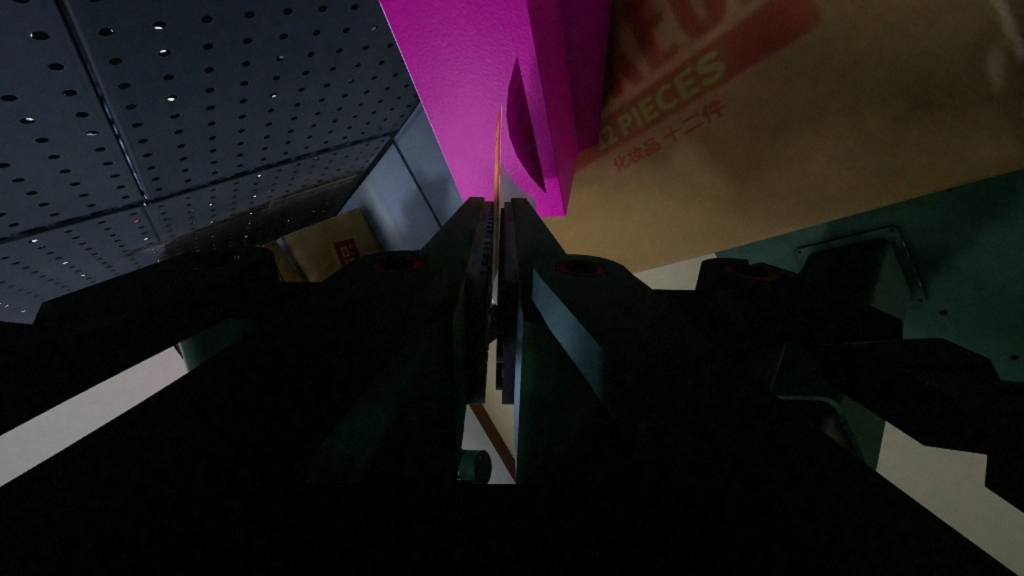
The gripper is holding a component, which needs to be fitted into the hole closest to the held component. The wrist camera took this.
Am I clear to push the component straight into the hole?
No. Tilt the component's back end 16° left and 13° closer to the camera, pivoting on its leading end. Then guide it straight in.

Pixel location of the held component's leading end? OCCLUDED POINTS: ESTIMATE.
[511, 161]

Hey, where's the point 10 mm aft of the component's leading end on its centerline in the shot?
[510, 186]

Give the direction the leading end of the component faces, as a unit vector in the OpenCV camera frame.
[0.01, -0.94, 0.34]

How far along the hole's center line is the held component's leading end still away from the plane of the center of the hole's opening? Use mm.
15.7 mm

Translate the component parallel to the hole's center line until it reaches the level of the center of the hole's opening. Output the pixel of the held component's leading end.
[520, 135]
